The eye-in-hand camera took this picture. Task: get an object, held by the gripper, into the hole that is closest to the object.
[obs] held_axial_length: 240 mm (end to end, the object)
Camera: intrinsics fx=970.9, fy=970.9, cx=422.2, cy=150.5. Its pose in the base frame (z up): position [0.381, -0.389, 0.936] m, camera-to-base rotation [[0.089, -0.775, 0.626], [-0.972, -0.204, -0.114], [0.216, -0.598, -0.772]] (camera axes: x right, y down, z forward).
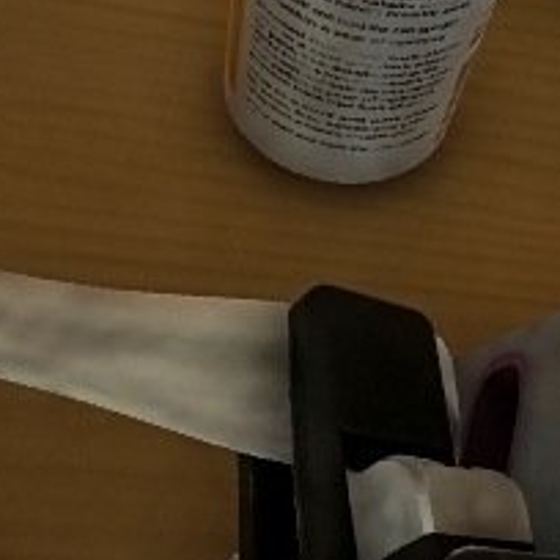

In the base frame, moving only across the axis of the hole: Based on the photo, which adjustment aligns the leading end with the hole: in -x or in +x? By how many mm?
2.5 mm -x

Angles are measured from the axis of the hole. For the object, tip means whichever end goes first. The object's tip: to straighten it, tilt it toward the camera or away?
Toward, by 11°.

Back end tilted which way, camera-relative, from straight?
Toward the camera.

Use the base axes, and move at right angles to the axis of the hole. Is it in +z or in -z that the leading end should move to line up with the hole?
+z

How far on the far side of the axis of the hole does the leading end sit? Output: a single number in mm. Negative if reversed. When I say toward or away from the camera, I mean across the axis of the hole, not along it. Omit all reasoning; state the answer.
5.4

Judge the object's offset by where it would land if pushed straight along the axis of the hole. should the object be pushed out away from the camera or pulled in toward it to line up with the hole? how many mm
pulled in toward the camera, 5.4 mm

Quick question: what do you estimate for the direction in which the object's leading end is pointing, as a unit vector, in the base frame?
[0.22, -0.88, -0.42]
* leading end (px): [444, 407]
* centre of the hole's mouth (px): [490, 433]
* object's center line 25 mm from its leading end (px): [300, 385]
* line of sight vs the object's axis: 51 degrees
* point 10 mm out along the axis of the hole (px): [441, 397]
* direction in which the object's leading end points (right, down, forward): [0.78, 0.26, 0.56]
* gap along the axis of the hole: 5.6 mm
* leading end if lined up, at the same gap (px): [463, 413]
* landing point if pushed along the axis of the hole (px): [470, 426]
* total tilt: 23 degrees
